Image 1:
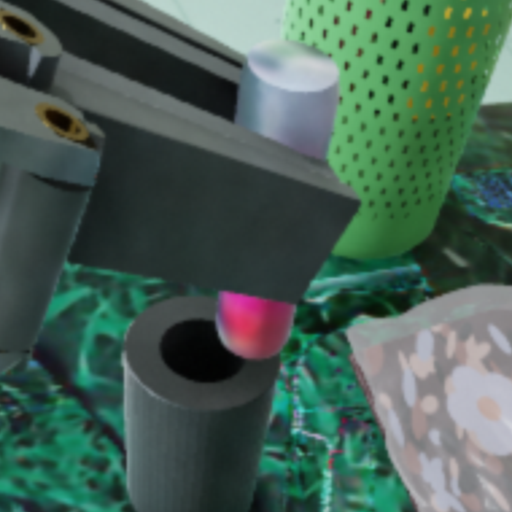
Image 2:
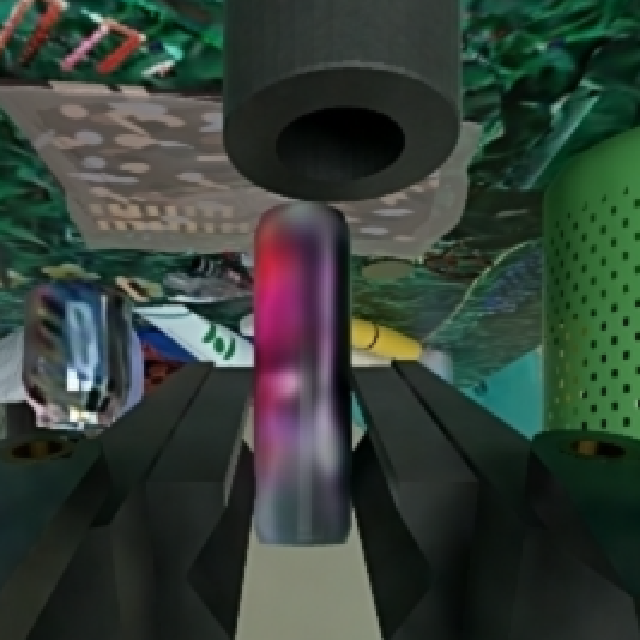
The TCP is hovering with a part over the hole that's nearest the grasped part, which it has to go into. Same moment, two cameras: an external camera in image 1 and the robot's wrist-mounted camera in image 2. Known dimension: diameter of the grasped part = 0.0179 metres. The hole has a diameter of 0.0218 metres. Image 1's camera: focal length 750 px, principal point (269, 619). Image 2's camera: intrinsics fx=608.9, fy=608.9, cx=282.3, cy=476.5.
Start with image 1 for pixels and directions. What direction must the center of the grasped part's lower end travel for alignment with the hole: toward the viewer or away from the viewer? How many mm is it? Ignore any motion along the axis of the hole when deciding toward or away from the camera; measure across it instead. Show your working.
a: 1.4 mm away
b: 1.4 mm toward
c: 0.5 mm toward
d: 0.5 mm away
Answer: Image 1: leading end at (252, 335), hole at (203, 350)
Image 2: leading end at (302, 222), hole at (339, 147)
Let g be the gap along the axis, d the offset away from image 1's camera, and s the offset to the right in image 1
s ≈ 11.4 mm
In image 1 it looks 4.8 mm out along the axis: 0.73 g + 0.69 d - 0.03 s = 4.8
In image 2 it looks -6.9 mm across the axis (right is positive): 0.87 d - 0.5 s = -6.9
Solving: g = 8.3 mm, d = -1.4 mm
Answer: a
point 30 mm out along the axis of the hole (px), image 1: (213, 243)
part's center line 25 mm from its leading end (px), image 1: (266, 242)
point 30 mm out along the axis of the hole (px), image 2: (339, 323)
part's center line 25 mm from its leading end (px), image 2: (302, 356)
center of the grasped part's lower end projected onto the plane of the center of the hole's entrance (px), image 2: (302, 178)
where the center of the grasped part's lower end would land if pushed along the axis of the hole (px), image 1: (248, 361)
